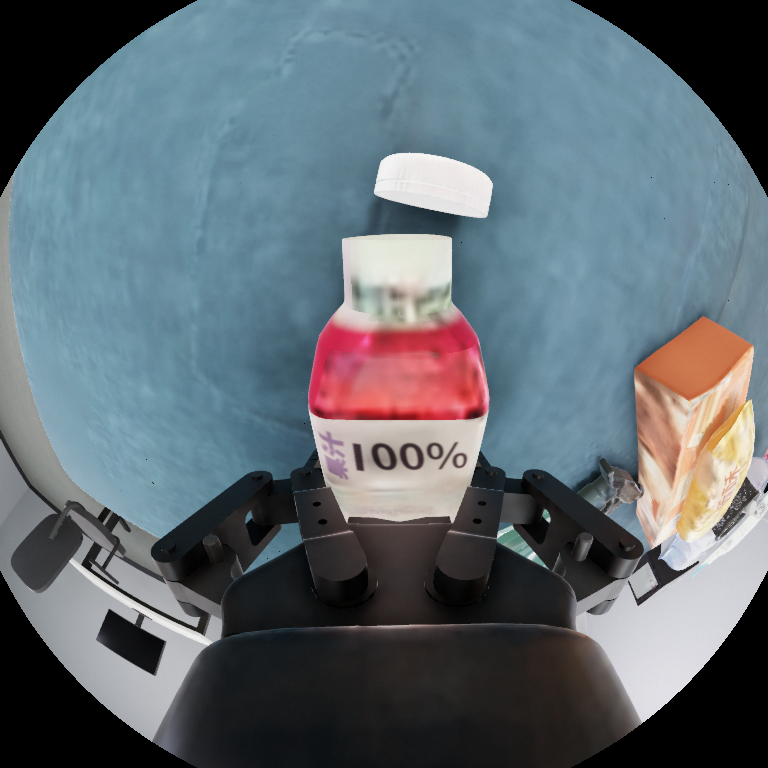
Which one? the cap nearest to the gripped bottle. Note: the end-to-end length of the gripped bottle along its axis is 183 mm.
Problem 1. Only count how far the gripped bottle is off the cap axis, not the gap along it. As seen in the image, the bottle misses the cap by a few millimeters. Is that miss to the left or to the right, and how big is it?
To the left, 9 mm
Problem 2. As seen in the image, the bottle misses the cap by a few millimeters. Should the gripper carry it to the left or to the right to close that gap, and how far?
To the right, 9 mm
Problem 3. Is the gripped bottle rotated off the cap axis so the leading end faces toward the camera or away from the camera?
Toward
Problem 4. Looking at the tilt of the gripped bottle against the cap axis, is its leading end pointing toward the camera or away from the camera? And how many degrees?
Toward, 4°
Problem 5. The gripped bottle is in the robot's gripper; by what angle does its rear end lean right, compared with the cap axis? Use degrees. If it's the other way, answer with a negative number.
11
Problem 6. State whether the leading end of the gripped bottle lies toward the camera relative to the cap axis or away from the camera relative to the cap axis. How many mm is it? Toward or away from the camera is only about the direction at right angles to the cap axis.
Unclear from this view: somewhere between 17 mm toward and 5 mm toward. I'd look again from closer, or from another side.
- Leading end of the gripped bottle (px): (396, 235)
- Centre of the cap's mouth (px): (430, 203)
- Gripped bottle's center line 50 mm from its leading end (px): (397, 375)
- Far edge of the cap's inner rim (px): (427, 208)
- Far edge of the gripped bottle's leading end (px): (398, 232)
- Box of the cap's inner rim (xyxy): [380, 191, 480, 216]
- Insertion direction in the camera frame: [0.18, -0.86, -0.49]
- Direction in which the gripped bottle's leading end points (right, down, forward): [-0.02, -0.84, -0.54]
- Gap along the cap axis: 14 mm
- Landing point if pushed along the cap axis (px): (405, 192)
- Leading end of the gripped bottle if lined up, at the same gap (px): (422, 240)
